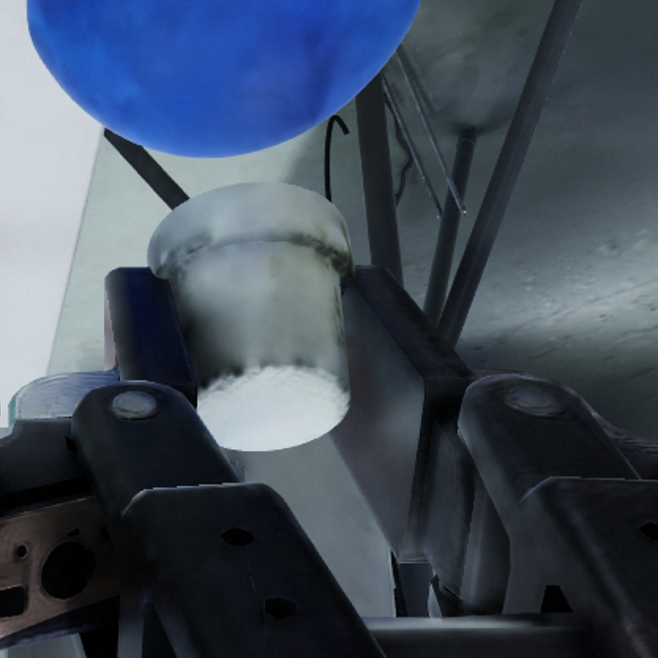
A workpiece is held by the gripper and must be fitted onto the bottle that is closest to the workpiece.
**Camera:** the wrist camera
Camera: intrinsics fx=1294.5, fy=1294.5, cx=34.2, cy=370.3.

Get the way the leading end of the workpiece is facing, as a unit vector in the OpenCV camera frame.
[-0.01, -0.83, 0.55]
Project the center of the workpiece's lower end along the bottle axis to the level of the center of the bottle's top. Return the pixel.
(238,126)
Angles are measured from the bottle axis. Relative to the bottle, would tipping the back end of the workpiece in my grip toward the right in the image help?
No
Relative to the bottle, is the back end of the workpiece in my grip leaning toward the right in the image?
Yes
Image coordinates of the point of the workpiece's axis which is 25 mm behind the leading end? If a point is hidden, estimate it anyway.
(268,413)
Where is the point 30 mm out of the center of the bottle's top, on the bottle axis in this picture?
(255,341)
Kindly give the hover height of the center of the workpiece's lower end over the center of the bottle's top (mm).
17.6 mm
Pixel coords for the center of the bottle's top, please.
(241,132)
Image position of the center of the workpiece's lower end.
(246,246)
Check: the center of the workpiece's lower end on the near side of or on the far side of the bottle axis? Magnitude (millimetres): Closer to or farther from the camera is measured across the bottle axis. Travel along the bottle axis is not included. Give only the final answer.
near side, 1.6 mm
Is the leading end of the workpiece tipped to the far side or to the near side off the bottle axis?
far side
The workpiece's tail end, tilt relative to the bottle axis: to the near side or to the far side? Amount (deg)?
near side, 13 degrees
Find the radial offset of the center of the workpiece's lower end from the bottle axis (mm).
1.6 mm
